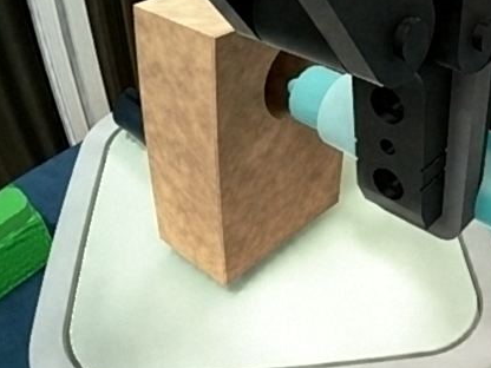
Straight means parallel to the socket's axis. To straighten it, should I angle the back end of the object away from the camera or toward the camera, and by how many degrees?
Away from the camera, 3 degrees

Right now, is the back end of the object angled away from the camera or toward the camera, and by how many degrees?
Toward the camera, 3 degrees

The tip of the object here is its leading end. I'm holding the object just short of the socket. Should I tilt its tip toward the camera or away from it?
Toward the camera.

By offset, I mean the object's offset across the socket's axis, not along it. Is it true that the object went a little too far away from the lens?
No

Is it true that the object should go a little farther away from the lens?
Yes

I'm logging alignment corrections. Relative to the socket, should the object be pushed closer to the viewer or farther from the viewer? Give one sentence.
It should be pushed farther from the viewer.

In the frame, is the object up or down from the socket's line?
It's down from the line in the frame.
